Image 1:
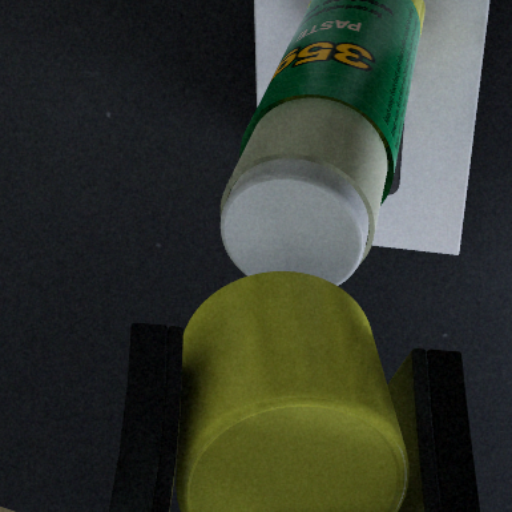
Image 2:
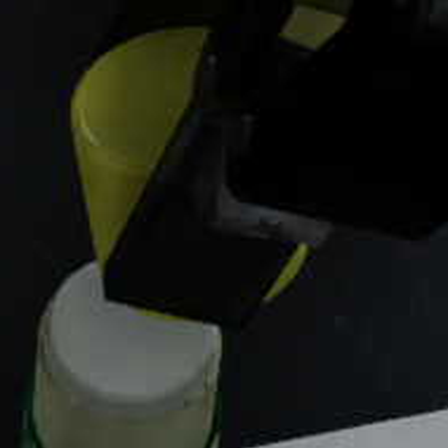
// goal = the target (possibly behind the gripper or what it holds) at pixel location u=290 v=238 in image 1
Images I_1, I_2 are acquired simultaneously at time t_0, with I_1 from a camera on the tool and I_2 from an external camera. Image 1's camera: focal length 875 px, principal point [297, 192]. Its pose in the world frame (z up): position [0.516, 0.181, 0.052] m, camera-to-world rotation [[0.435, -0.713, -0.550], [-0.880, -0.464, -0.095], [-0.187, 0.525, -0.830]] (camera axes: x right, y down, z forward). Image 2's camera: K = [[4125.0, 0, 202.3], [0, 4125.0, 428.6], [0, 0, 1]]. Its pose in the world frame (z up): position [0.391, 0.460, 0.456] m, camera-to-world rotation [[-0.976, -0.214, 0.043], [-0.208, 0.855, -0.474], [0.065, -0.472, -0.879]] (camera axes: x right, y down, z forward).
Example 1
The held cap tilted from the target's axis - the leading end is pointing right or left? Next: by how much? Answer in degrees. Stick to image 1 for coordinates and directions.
Left, 14 degrees
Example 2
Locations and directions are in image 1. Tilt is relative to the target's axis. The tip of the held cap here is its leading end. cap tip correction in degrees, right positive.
14
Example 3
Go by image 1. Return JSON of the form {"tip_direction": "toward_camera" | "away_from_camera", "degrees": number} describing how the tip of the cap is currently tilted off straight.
{"tip_direction": "away_from_camera", "degrees": 11}
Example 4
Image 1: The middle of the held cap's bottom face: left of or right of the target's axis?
Right
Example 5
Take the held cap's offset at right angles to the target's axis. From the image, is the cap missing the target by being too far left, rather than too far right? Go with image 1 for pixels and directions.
No
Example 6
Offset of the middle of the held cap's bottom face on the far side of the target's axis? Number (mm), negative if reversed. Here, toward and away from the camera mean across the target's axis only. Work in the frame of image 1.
9.2
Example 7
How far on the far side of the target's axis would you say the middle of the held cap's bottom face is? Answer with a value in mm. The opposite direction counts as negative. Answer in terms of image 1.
9.2
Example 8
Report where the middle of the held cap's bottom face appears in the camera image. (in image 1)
[277, 354]
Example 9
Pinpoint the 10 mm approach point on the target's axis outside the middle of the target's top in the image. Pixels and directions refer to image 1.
[278, 274]
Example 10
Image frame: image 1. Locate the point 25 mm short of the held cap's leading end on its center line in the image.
[291, 467]
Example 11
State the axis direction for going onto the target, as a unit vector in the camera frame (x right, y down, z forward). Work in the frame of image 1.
[0.19, -0.53, 0.83]
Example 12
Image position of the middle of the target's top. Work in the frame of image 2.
[131, 326]
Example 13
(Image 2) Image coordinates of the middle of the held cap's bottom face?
[202, 246]
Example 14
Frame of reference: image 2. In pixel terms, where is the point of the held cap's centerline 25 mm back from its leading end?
[180, 119]
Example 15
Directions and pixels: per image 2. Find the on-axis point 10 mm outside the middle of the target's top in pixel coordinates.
[134, 292]
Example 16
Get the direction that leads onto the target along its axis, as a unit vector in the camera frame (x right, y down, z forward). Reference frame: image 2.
[-0.06, 0.47, 0.88]
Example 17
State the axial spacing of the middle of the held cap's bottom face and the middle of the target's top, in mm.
17.3 mm
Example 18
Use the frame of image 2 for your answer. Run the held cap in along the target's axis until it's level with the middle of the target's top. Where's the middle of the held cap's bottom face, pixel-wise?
[194, 306]
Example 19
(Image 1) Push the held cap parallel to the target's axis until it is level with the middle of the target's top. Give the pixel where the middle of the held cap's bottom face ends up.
[298, 286]
